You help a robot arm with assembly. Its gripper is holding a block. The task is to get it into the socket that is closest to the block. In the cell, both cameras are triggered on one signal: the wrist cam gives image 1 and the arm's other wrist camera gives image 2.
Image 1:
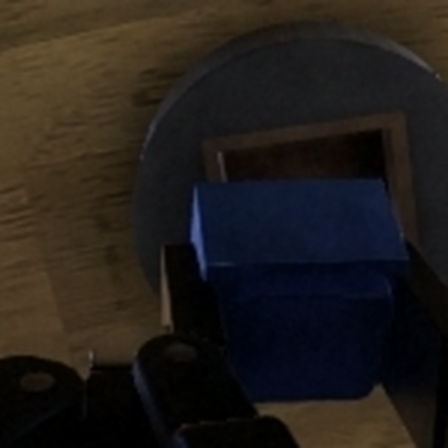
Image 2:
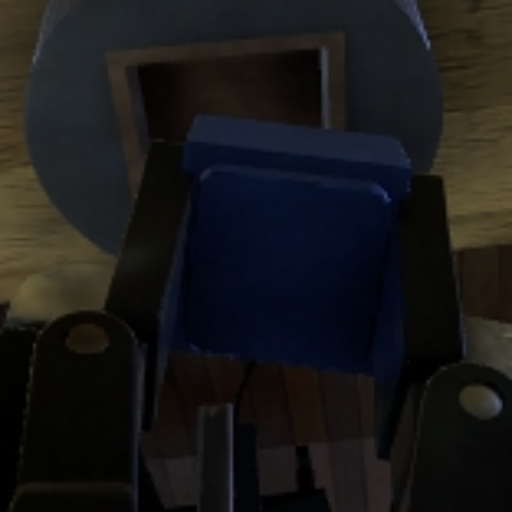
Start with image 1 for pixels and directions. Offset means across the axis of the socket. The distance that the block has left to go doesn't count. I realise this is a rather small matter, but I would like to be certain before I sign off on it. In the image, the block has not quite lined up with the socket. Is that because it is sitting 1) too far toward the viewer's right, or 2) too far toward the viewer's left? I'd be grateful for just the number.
2
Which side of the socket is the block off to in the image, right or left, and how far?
Left, 7.3 mm
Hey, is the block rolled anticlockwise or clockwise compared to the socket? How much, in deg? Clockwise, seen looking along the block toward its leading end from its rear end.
Clockwise, 11°
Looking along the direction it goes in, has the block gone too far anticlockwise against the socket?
No
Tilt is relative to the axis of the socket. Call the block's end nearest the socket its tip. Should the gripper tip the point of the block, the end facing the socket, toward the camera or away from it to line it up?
Away from it
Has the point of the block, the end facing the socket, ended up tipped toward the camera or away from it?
Toward the camera
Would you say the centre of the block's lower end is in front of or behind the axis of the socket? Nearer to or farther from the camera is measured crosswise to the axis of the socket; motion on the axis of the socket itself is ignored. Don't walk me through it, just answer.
In front
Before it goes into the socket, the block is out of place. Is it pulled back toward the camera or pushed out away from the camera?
Pulled back
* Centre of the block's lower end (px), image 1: (279, 245)
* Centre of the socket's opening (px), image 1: (314, 219)
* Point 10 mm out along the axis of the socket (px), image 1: (319, 238)
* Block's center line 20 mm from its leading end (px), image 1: (298, 334)
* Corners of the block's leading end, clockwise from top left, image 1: (194, 181), (381, 177), (355, 303), (187, 306)
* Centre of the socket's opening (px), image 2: (233, 138)
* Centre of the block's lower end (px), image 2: (285, 221)
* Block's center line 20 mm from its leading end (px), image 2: (284, 264)
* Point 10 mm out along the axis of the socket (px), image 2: (235, 174)
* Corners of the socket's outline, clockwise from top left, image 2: (124, 65), (326, 47), (331, 203), (151, 218)
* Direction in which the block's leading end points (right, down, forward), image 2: [0.07, -0.25, 0.96]
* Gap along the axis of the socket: 0.0191 m
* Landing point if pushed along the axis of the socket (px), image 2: (277, 149)
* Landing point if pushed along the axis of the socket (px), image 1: (274, 209)
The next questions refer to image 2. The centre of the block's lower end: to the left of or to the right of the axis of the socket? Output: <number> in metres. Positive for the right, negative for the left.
0.0075
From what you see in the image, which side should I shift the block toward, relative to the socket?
The left
